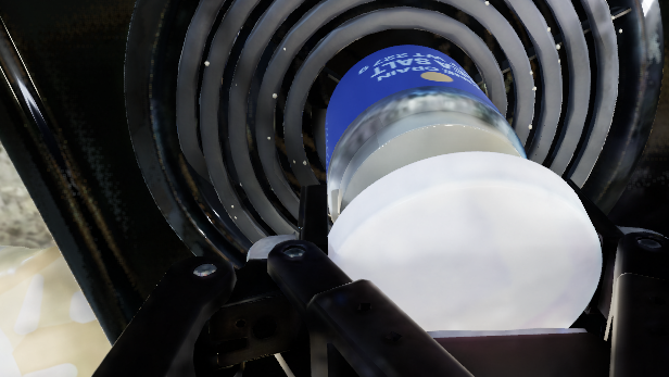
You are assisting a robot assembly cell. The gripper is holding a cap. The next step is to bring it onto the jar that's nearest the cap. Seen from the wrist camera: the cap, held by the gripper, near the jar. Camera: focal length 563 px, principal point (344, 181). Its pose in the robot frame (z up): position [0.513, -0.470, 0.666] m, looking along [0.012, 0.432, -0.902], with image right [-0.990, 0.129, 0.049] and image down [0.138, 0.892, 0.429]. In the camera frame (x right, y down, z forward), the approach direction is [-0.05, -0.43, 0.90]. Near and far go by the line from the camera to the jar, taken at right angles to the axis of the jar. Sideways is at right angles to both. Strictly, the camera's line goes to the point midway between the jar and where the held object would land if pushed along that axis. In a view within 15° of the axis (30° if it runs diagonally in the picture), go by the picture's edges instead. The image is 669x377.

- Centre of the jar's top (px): (438, 217)
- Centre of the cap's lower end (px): (453, 259)
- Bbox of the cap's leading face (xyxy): [322, 150, 586, 343]
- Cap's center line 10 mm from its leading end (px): (461, 289)
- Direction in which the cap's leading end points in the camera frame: [-0.04, -0.59, 0.81]
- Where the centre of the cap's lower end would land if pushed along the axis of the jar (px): (433, 211)
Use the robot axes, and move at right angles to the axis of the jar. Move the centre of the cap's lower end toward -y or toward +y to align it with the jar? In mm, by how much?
2.4 mm +y
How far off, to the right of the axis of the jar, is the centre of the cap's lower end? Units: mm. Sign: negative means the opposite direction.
-0.6
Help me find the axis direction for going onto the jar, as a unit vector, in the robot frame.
[0.00, 0.00, -1.00]
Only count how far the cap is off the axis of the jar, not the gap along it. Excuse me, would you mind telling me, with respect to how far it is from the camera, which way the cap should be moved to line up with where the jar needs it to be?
Farther from the camera
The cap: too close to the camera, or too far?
Too close
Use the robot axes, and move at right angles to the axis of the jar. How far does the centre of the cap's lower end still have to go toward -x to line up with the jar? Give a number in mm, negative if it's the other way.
1.3
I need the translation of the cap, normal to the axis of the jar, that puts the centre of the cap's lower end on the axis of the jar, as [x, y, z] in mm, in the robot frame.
[-1.3, 2.4, 0.0]
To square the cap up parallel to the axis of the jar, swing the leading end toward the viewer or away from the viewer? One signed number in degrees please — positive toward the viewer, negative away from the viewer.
-10
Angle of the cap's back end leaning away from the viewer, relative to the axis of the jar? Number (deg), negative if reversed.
10
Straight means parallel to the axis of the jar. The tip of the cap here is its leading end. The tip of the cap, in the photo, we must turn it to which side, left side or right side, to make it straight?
left
